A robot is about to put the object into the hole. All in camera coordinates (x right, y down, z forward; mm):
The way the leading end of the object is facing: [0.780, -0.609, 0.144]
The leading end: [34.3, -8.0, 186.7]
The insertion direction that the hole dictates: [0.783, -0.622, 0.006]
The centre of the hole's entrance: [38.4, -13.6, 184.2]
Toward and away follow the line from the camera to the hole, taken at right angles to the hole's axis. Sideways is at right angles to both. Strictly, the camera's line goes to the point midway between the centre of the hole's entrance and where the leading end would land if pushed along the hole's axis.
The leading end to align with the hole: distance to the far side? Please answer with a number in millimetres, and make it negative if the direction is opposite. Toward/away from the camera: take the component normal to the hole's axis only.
-2.6

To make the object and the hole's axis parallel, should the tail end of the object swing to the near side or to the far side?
Far side

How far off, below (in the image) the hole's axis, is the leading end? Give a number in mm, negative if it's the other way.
+1.6
